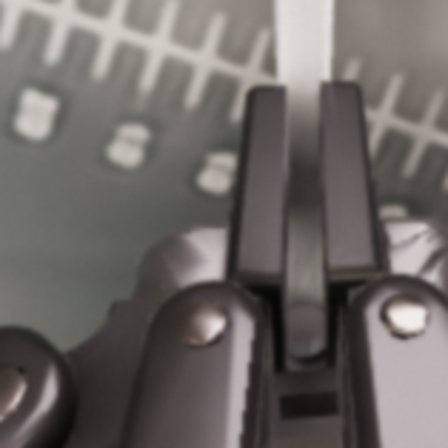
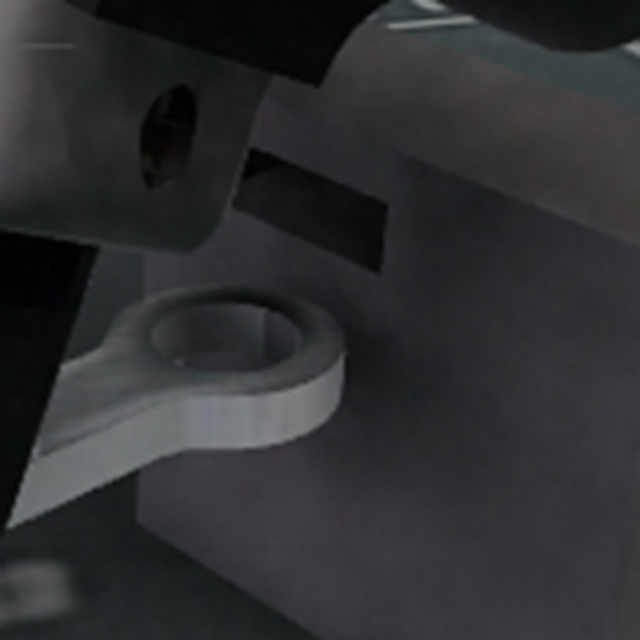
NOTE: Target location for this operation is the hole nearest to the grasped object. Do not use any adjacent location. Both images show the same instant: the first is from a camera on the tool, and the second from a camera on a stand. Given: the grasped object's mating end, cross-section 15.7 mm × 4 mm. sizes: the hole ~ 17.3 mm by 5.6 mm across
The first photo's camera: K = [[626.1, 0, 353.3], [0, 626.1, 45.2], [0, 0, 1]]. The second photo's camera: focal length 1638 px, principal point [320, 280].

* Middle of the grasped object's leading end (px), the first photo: [303, 363]
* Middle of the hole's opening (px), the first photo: [327, 403]
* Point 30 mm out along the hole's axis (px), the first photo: [316, 245]
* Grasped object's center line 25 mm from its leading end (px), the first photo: [303, 240]
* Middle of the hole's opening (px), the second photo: [292, 199]
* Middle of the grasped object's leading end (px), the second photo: [311, 327]
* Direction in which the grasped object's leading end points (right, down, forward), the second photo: [0.70, -0.28, 0.66]
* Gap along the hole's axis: 2 mm
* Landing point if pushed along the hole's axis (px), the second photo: [327, 319]
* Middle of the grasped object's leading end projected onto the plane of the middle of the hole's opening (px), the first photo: [304, 372]
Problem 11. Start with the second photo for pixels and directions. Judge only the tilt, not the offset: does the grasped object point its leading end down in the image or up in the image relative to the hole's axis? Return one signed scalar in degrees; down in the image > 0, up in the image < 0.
3
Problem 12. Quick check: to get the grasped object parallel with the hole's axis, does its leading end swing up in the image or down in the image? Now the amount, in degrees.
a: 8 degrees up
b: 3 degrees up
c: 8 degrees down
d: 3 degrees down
b
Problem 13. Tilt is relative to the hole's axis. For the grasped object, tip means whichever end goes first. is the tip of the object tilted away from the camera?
no
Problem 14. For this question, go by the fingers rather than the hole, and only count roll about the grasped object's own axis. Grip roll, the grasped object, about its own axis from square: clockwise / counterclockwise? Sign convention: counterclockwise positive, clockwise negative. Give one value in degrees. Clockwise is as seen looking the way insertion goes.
-1
